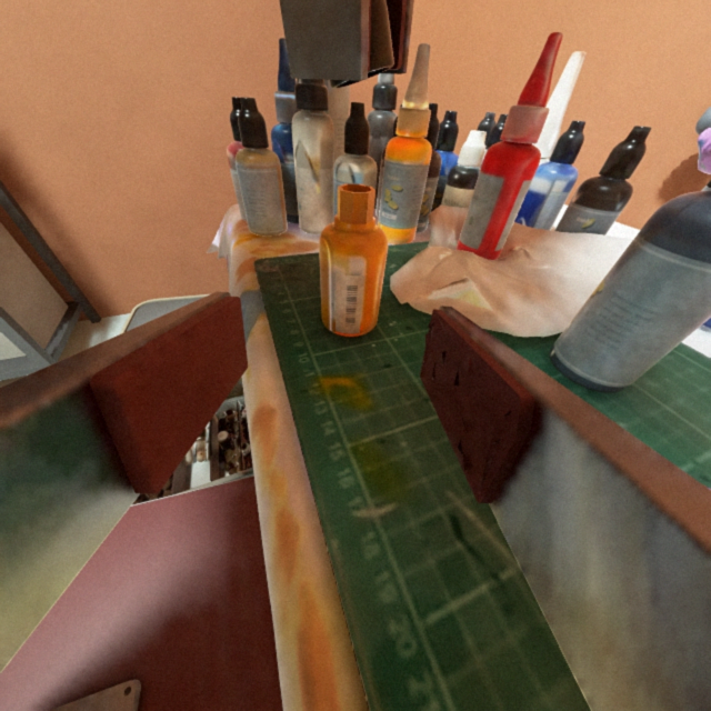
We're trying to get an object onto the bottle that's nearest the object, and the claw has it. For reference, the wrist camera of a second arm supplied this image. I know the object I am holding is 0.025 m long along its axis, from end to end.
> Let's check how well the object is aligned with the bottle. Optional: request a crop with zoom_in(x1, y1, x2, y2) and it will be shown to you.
zoom_in(250, 10, 490, 250)
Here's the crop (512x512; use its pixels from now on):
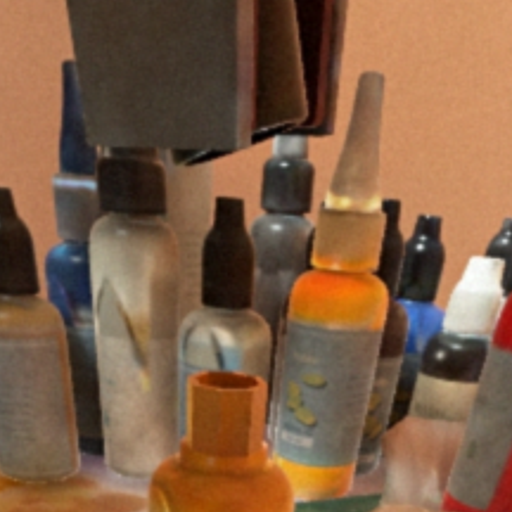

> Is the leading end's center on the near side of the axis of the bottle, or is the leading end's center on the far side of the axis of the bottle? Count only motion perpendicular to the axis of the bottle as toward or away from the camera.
Near side

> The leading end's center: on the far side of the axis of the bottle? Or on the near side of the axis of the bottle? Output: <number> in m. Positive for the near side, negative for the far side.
0.0062

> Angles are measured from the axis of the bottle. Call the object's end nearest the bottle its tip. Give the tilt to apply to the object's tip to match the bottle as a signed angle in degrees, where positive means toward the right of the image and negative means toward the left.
-18°

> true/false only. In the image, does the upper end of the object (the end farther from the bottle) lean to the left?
true

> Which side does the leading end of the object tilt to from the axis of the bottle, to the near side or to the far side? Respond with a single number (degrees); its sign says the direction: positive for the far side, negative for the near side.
-2

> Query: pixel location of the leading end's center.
(239,144)

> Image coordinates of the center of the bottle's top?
(227,380)

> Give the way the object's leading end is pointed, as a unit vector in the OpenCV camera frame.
[0.25, 0.73, 0.64]

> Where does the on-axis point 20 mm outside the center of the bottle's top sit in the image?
(235,237)

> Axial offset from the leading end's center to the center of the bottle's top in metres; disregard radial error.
0.0302 m

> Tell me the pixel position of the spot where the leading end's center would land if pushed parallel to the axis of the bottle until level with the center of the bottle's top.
(226,389)

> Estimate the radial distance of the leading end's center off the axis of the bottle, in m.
0.0062 m
